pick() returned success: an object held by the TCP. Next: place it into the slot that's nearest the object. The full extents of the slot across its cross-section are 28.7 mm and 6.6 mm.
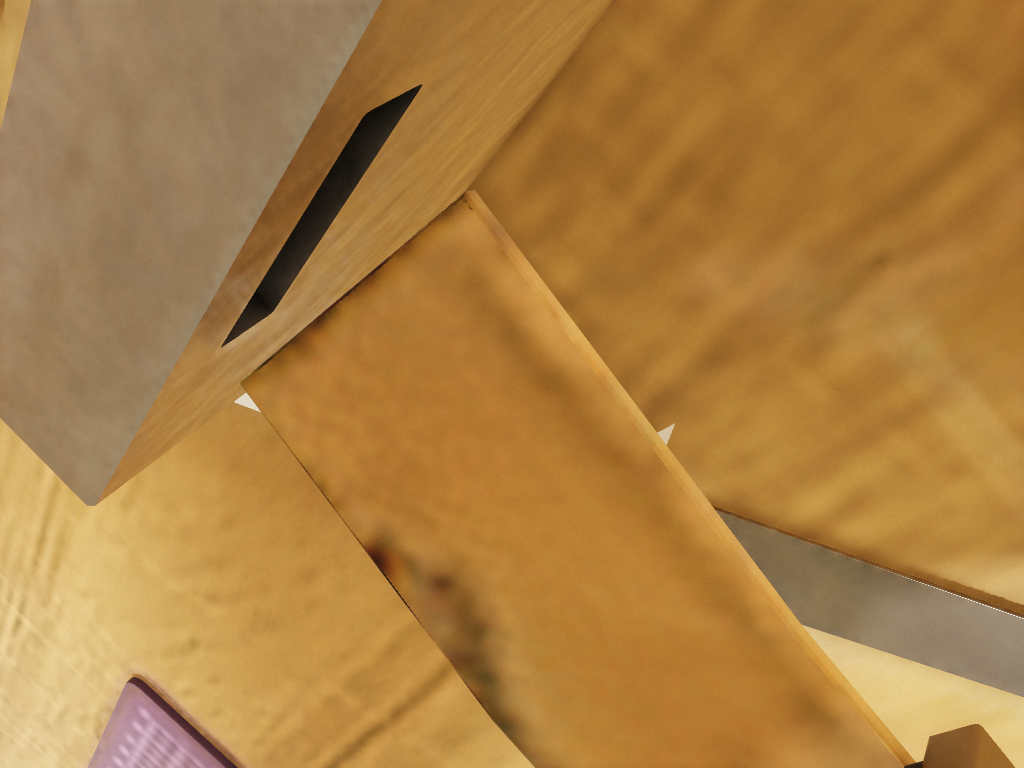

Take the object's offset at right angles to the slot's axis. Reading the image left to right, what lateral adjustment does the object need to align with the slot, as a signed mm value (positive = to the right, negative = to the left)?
+0.9 mm

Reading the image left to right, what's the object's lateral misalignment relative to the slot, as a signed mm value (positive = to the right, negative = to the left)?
-0.9 mm

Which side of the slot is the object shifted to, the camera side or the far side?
The far side, 3.8 mm.

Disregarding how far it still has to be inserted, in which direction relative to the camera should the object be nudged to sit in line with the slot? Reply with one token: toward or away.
toward

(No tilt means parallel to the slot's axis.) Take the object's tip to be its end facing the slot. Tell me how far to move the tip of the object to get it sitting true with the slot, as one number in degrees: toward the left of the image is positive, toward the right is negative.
5.9°

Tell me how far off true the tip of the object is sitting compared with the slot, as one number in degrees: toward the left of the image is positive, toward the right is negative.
-5.9°

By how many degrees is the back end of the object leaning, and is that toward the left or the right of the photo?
5.9°, toward the left.
